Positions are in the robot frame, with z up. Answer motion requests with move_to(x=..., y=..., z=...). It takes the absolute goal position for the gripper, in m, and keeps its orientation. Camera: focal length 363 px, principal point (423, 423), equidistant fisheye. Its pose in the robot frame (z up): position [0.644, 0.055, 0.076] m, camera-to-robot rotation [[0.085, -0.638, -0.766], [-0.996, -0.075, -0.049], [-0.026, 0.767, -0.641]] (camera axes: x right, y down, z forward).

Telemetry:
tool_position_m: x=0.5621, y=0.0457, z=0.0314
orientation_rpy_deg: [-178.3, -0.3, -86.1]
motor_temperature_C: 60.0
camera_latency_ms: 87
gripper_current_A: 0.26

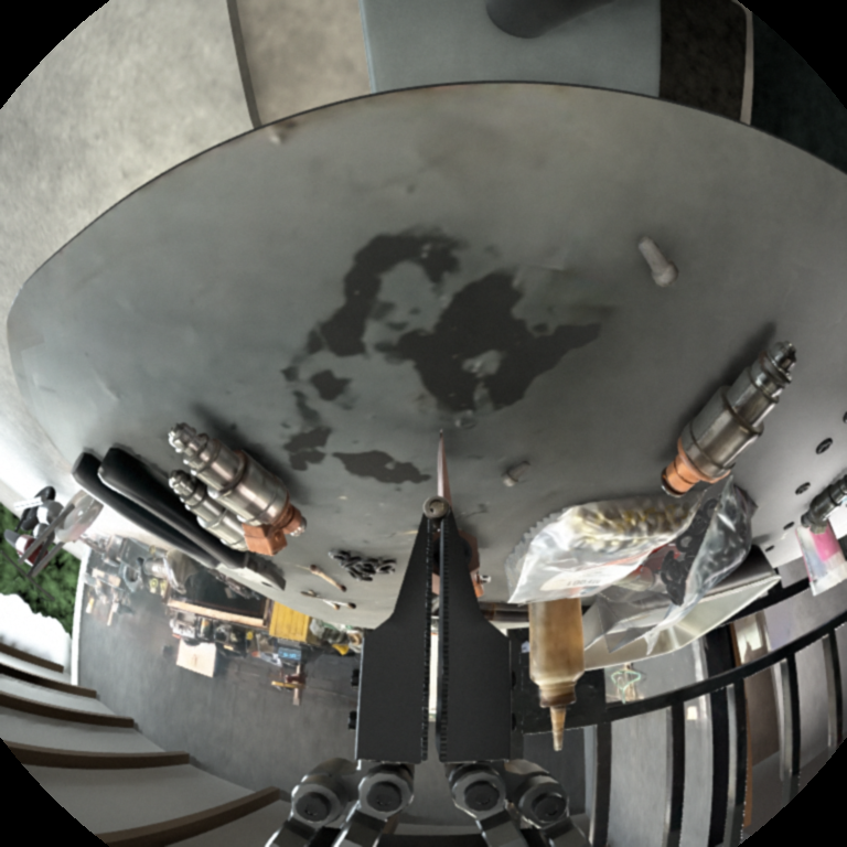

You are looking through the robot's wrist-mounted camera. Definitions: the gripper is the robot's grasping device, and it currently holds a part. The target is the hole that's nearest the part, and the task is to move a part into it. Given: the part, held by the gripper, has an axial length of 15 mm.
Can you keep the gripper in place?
move_to(x=0.5621, y=0.0457, z=0.0314)
